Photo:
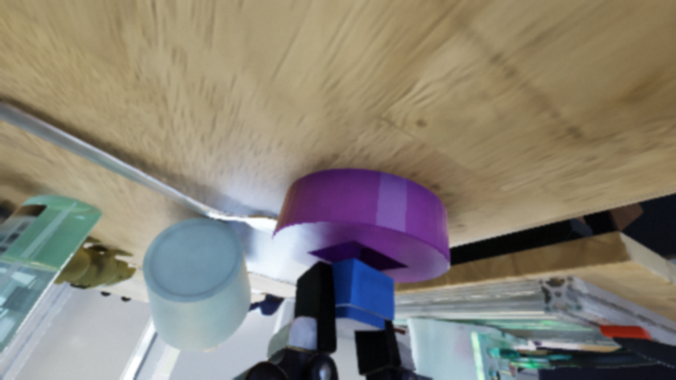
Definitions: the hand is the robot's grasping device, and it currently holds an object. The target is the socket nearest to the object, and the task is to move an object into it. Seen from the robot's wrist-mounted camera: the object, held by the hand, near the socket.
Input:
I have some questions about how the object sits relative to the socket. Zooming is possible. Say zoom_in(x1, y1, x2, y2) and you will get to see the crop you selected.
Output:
zoom_in(240, 130, 460, 350)
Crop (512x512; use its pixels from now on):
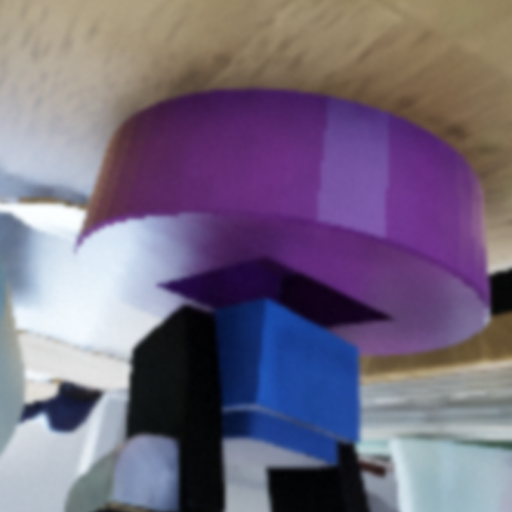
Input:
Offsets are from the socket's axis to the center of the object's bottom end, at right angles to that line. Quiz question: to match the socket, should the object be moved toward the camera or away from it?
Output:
Toward it
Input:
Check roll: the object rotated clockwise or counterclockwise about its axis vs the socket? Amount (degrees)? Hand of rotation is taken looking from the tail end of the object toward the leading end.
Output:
6° clockwise
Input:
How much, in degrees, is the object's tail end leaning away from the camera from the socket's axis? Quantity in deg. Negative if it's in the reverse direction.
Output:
-5
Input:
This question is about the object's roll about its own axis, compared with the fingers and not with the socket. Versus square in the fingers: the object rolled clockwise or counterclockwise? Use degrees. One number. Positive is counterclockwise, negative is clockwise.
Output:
-9
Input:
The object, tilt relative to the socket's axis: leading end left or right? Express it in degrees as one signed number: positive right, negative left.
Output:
-3
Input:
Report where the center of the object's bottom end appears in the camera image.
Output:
(258, 335)
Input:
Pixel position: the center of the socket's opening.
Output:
(271, 301)
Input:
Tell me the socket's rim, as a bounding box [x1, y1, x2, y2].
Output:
[154, 256, 397, 333]
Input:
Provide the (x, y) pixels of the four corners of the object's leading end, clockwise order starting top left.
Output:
(157, 322), (266, 297), (360, 347), (252, 363)
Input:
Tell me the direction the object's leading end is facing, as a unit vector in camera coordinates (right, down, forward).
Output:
[0.12, -0.80, 0.59]
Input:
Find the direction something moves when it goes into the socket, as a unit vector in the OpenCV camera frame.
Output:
[0.17, -0.84, 0.52]
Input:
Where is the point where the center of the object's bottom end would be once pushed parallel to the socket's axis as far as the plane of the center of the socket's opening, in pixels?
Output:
(261, 315)
